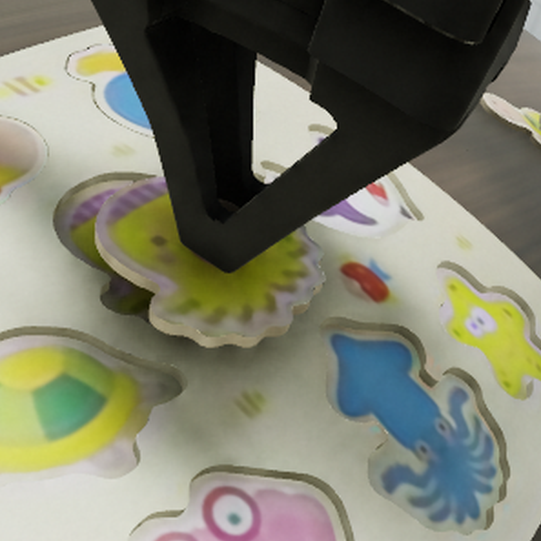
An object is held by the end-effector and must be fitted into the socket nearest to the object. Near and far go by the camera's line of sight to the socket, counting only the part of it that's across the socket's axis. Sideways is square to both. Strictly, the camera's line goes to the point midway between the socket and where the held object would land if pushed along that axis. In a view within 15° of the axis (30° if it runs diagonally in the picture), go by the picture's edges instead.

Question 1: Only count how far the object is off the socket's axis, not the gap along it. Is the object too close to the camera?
Yes.
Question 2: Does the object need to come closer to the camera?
No.
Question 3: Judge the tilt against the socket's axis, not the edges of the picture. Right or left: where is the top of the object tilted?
left
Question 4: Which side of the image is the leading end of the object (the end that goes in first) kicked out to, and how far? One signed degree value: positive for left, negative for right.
-4°
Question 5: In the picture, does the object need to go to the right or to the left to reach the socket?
It needs to go to the left.
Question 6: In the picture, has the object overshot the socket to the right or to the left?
It has overshot to the right.
